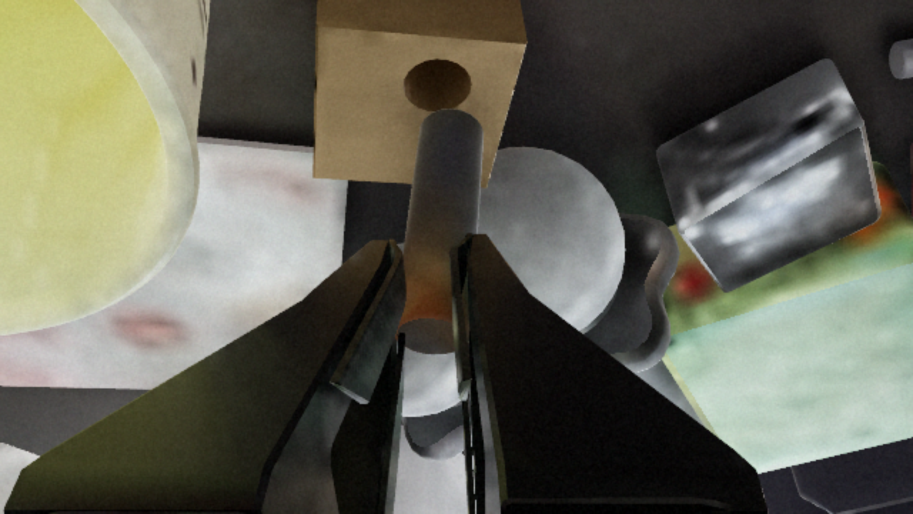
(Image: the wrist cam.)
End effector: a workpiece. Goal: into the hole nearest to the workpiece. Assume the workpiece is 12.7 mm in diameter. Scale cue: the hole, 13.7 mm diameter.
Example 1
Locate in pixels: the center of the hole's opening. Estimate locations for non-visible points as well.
[437, 86]
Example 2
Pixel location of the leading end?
[451, 131]
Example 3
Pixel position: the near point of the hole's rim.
[435, 59]
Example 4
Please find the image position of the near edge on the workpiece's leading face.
[450, 106]
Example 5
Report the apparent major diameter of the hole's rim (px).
69 px
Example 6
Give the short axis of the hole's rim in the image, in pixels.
52 px
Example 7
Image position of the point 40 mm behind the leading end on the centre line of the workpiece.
[435, 297]
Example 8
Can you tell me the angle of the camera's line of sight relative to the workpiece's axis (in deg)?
44 deg
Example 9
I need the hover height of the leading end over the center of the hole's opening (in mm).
9.6 mm
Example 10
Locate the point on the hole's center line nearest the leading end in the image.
[439, 119]
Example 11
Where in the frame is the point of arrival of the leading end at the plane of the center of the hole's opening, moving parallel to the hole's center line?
[448, 98]
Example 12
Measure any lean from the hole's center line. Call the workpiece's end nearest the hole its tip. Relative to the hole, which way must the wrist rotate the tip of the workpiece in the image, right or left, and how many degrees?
Left, 7 degrees
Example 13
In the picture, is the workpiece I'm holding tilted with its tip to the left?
No
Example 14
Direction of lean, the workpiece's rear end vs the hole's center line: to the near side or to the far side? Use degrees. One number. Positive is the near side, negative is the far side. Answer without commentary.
1
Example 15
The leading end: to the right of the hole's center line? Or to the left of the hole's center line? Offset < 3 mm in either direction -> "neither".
neither
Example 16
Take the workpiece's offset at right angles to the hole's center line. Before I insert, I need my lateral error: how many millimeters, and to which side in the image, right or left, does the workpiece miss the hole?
2.1 mm, right
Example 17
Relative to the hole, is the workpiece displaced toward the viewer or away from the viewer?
Away from the viewer
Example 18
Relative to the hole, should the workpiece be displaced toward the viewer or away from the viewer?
Toward the viewer
